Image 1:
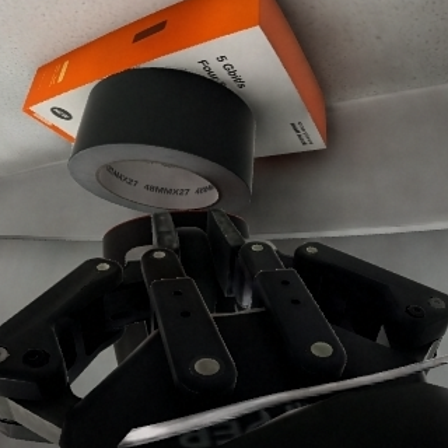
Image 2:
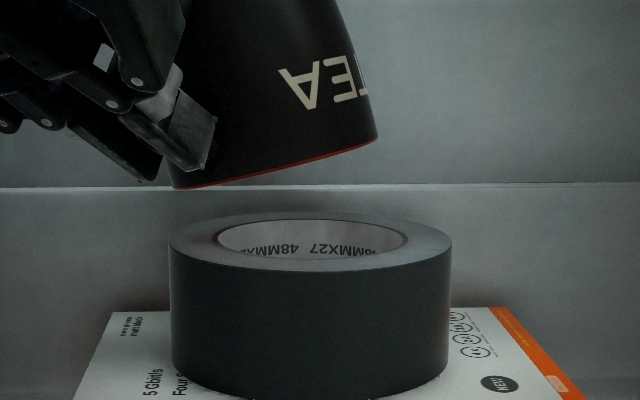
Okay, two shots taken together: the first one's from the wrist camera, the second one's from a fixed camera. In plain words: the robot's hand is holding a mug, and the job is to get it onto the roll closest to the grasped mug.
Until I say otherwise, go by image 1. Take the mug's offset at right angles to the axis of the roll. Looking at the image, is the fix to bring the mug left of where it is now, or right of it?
The fix is to bring it left.

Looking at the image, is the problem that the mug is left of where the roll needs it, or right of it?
It's right of it.

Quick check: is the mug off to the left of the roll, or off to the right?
It's off to the right.

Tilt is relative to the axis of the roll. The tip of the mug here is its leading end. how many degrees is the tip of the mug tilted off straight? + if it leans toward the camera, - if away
-5°

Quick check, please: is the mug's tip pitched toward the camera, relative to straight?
No

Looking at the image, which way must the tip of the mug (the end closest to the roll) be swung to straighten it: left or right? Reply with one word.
right

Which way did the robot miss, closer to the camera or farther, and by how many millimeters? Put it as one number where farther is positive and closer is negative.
-1.6 mm

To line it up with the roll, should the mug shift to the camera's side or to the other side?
the other side

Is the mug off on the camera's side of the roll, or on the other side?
the camera's side
